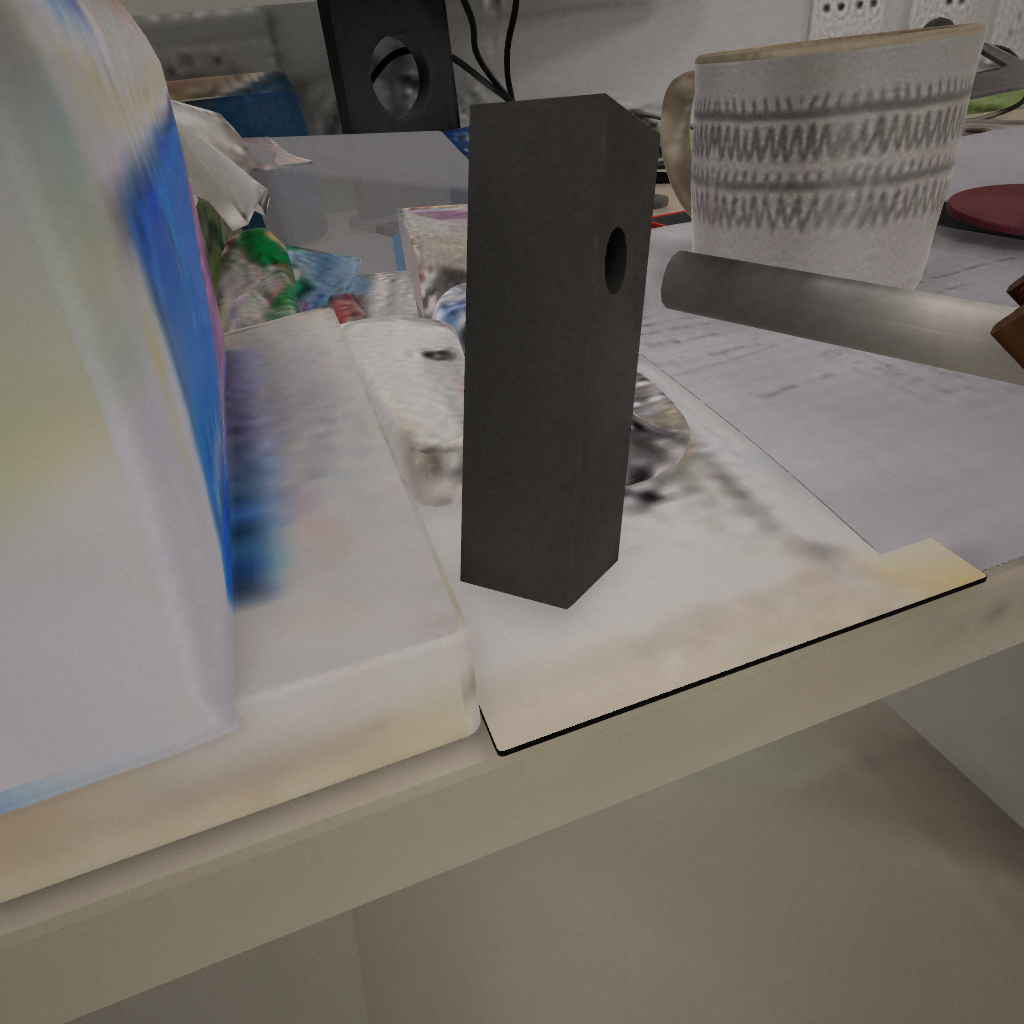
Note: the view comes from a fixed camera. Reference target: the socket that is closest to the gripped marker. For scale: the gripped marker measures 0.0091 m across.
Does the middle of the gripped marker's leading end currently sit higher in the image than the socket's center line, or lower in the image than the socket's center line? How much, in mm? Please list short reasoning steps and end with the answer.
Leading end at (671, 279), socket at (616, 261)
Gap along the axis ≈ 9.5 mm
Pushed straight in, it lands at (614, 277)
Its miss has a component of 15.8 px toward the bottom of the picture
Scale that way ≈ 6.43 px/mm
Offset = 15.8 / 6.43 = 2.5 mm
Final answer: 2.5 mm lower

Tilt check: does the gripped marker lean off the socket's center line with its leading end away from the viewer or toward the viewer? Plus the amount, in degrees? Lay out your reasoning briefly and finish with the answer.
If it were straight, the gripped marker would be seen about 75° from end-on
It's seen about 69° from end-on
Its rear end leans 75 - 69 = 6° toward the viewer, so its leading end points away from the viewer
Final answer: 6° away
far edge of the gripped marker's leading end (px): (681, 279)
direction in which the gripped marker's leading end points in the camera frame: [-0.82, -0.34, 0.46]
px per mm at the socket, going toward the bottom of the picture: 6.5
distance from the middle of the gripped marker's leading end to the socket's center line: 2.5 mm
